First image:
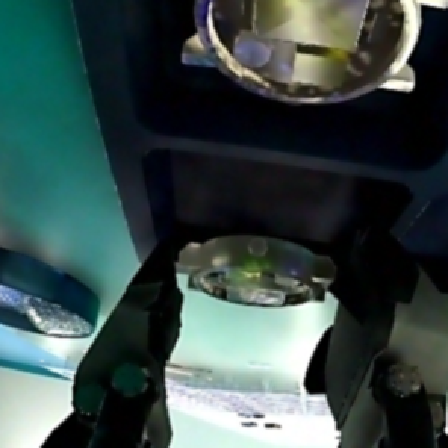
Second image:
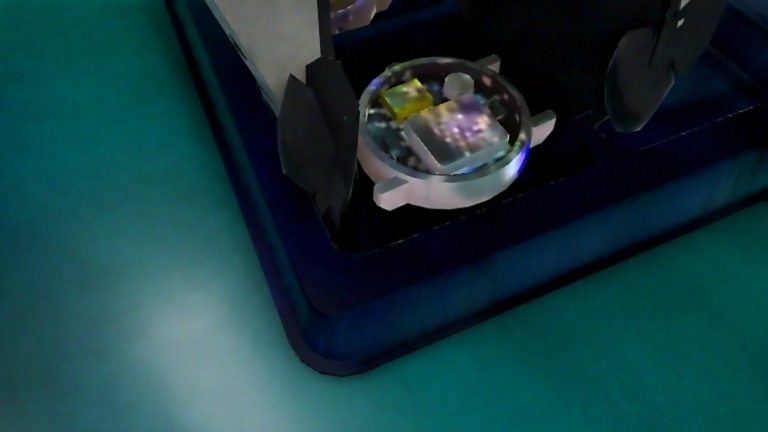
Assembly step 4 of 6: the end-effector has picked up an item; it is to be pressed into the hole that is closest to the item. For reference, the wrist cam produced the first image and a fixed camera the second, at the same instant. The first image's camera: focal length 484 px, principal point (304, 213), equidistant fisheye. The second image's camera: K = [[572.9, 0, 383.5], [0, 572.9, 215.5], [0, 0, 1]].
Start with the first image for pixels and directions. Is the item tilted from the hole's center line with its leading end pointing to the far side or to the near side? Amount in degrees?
near side, 1.9°

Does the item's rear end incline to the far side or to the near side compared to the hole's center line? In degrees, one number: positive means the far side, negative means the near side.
+1.9

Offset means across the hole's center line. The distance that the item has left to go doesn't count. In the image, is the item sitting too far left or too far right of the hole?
Left

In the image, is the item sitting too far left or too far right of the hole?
Left

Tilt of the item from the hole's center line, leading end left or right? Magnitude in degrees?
right, 0.1°

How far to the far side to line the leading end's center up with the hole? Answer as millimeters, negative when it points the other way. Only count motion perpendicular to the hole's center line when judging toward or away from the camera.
-13.8

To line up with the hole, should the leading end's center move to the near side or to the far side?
near side
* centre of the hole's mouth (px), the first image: (266, 230)
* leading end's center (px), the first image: (258, 257)
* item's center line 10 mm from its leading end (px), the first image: (255, 290)
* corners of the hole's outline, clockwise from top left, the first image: (140, 145), (420, 186), (347, 283), (162, 259)
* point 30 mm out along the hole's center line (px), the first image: (256, 339)
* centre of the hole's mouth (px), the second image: (414, 112)
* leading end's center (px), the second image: (439, 145)
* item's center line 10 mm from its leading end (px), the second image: (443, 113)
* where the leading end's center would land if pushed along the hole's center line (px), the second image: (439, 152)
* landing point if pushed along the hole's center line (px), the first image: (259, 250)
